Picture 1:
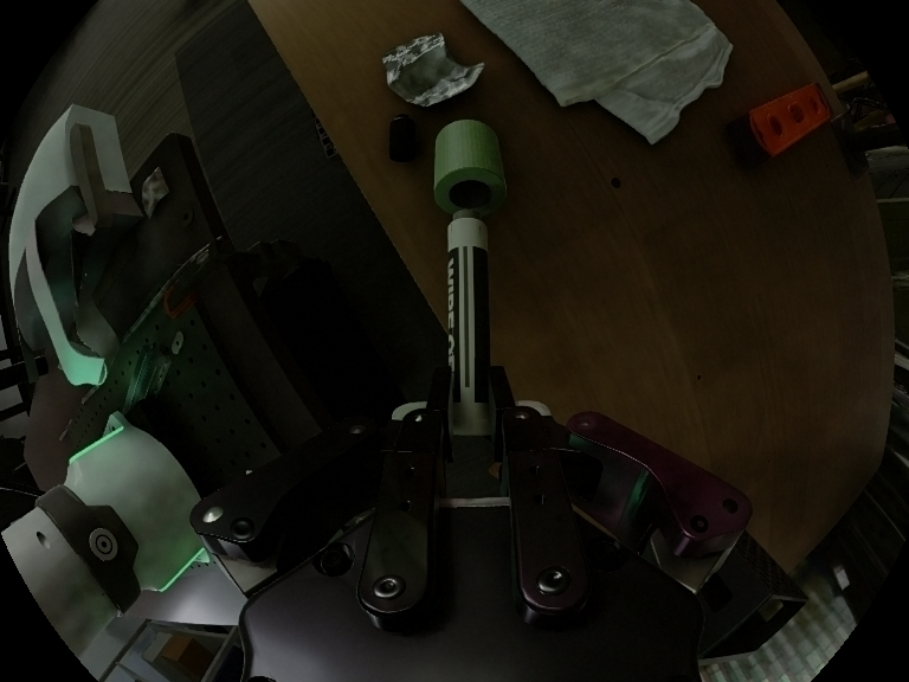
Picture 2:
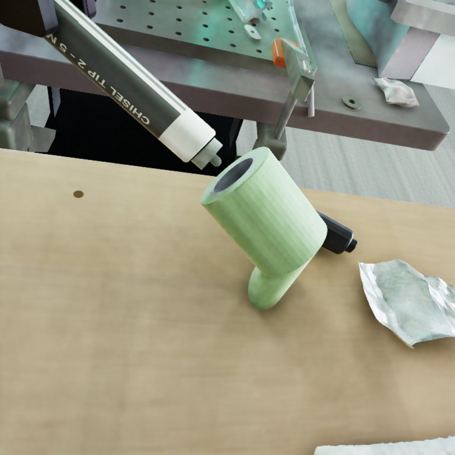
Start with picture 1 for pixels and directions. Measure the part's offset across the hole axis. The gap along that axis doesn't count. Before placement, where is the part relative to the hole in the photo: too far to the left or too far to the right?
It's too far to the left.
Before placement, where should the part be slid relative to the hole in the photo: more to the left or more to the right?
It should be slid more to the right.
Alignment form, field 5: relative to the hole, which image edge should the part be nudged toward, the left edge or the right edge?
Right edge
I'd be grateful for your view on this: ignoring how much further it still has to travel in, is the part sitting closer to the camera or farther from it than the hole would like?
farther
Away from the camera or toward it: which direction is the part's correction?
Toward the camera.
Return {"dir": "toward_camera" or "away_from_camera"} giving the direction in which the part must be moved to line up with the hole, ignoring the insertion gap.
{"dir": "toward_camera"}
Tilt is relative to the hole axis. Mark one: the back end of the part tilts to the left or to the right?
left
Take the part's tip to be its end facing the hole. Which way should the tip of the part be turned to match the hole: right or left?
Left
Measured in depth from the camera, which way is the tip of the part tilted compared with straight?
Toward the camera
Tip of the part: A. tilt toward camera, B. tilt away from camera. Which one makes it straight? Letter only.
B
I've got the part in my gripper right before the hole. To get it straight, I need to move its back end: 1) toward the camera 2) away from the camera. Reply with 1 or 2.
1
